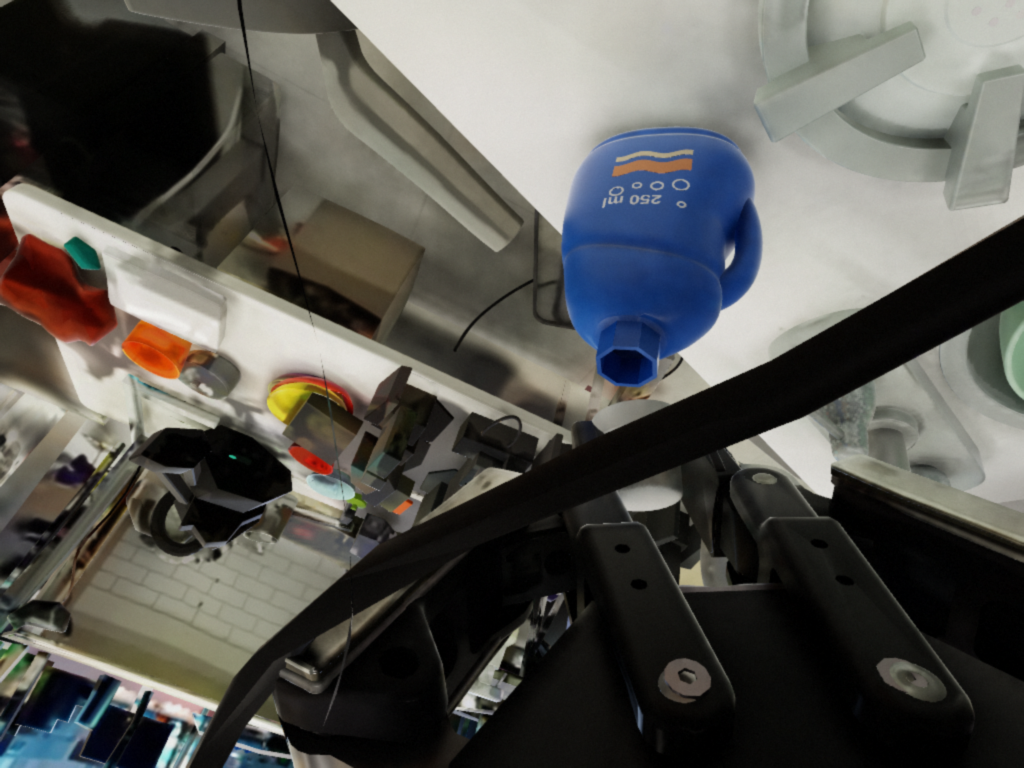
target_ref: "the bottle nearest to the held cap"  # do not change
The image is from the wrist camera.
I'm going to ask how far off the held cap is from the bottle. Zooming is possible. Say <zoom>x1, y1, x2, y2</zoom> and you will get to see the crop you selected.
<zoom>510, 250, 790, 530</zoom>
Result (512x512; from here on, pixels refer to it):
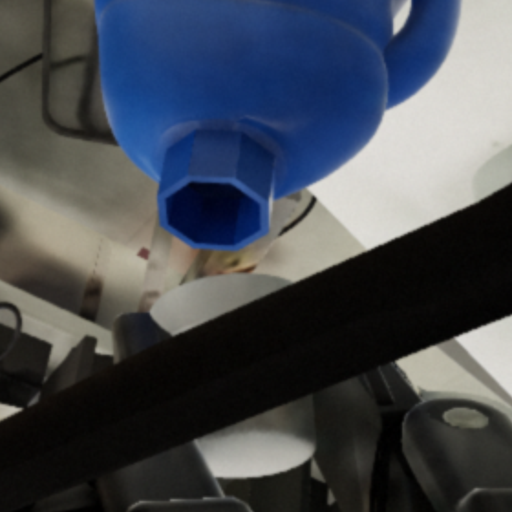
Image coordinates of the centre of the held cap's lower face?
(230, 310)
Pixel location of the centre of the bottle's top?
(213, 214)
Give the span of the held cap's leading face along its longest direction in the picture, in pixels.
166 px
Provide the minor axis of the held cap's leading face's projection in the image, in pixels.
75 px
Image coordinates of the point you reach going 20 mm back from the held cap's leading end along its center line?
(246, 434)
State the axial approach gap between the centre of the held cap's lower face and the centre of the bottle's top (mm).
22.9 mm
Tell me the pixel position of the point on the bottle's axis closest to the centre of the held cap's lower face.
(195, 322)
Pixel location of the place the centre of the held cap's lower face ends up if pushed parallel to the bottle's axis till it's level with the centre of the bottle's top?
(245, 201)
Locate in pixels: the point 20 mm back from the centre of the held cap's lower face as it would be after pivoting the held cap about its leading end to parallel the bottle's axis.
(215, 422)
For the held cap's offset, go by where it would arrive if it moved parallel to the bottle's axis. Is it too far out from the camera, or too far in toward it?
Too far in toward the camera, 4.6 mm.
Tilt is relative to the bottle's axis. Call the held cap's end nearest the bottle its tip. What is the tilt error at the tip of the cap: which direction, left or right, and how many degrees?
Left, 13.6°
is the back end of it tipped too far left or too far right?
right
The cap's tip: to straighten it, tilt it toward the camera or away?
Away, by 8.5°.
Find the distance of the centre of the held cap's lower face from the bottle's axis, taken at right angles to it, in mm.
6.8 mm
